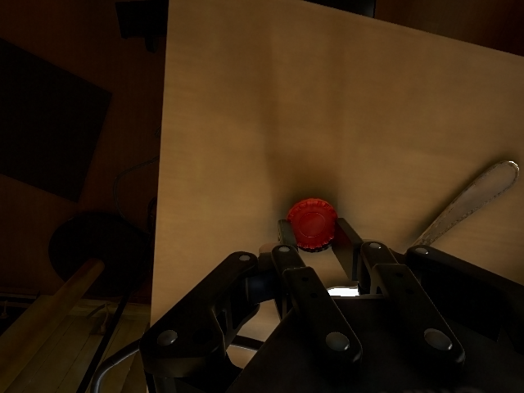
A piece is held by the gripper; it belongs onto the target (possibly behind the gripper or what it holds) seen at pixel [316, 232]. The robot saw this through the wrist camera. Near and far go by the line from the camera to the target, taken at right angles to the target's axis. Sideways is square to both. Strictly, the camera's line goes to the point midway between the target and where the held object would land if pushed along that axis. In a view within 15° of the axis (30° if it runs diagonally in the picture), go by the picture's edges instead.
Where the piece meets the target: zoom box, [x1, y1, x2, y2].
[230, 150, 370, 290]
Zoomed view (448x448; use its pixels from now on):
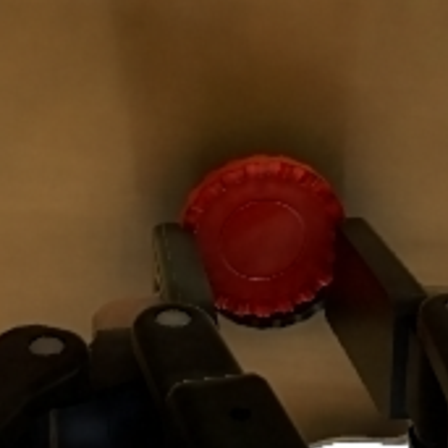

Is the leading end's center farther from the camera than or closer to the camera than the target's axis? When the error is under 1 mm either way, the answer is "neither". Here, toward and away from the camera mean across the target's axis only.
Closer

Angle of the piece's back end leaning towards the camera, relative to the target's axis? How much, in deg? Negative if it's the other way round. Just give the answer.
3
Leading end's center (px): (258, 231)
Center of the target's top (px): (275, 263)
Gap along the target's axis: 3 mm
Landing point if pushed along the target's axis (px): (254, 223)
